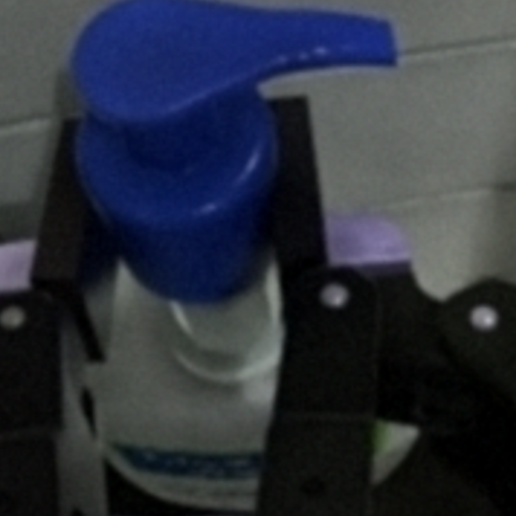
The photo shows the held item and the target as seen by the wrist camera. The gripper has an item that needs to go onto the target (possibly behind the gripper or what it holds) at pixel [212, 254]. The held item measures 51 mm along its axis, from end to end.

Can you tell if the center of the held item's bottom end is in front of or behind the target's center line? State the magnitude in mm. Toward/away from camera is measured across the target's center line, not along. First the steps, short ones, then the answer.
Lower end at [199, 223], target at [212, 254]
Gap along the axis ≈ 25.2 mm
Pushed straight on, it lands at [217, 277]
Its miss has a component of 23.5 px toward the viewer
Scale that way ≈ 4.54 px/mm
Offset = 23.5 / 4.54 = 5.2 mm
Final answer: 5.2 mm in front

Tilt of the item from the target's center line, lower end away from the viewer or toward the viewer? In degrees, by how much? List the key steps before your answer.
Lower end at [199, 223]
50 mm back along its center line: [148, 55]
If it were straight, that would be at [142, 52]
The difference has a component of 4.6 px toward the viewer
At about 6.15 px/mm, that's 4.6 / 6.15 = 0.7 mm
Its top leans asin(0.7 / 50) = 1° that way, so its lower end points away from the viewer
Final answer: 1° away

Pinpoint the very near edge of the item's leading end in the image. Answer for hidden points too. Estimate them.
[225, 301]

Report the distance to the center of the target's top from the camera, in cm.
18.3 cm

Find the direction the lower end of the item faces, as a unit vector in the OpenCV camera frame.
[0.15, 0.41, 0.90]

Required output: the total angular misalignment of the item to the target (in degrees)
1
